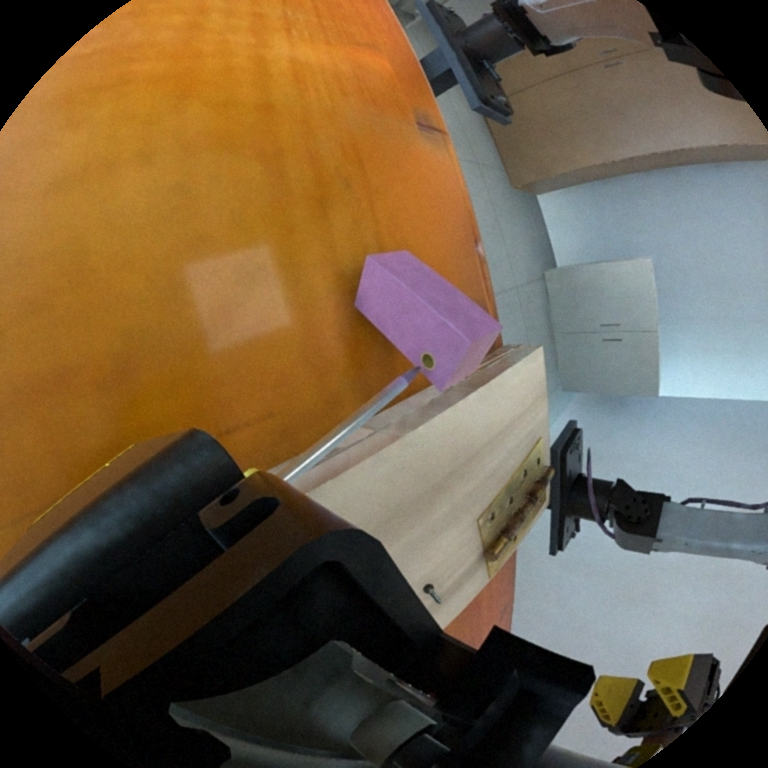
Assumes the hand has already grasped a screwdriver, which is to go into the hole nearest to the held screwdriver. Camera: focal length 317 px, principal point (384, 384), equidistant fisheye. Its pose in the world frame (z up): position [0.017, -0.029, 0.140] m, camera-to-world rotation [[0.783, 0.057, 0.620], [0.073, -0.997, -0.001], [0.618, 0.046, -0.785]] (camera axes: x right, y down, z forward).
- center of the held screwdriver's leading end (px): (420, 367)
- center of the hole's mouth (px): (427, 361)
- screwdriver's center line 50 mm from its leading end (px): (340, 433)
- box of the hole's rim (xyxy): [422, 353, 433, 368]
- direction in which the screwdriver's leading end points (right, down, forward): [0.64, -0.50, 0.58]
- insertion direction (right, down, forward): [0.74, -0.36, 0.56]
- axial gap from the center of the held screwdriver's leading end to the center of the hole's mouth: 2.9 mm
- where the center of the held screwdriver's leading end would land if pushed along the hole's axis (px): (424, 365)
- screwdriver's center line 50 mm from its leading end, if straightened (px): (325, 412)

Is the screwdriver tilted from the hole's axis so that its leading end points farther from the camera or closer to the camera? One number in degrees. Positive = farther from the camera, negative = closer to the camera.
2

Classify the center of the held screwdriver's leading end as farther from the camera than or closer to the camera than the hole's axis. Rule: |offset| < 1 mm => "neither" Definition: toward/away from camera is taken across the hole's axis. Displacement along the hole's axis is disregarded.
farther

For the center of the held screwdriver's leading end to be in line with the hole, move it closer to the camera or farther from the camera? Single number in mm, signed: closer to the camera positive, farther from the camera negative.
3.4

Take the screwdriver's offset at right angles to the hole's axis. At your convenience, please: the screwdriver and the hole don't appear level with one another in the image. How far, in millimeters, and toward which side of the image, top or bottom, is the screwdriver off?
Toward the bottom, 1.1 mm

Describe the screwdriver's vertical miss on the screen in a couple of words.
Too far down

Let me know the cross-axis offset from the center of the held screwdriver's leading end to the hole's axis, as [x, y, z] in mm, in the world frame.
[-0.9, 1.9, 2.9]

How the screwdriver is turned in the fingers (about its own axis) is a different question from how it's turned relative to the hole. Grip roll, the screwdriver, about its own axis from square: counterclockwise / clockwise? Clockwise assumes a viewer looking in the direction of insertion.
counterclockwise

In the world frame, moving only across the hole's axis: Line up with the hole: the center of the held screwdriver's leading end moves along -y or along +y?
+y

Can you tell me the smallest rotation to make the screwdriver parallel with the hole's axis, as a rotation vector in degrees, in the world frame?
[2, -4, -9]

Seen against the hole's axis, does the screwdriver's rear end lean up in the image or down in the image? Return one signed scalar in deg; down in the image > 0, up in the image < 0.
10

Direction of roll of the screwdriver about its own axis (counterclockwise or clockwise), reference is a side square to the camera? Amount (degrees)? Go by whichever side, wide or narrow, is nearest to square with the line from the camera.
Unclear from this view: somewhere between 13 degrees clockwise and 14 degrees counterclockwise. A closer look or another angle would help.
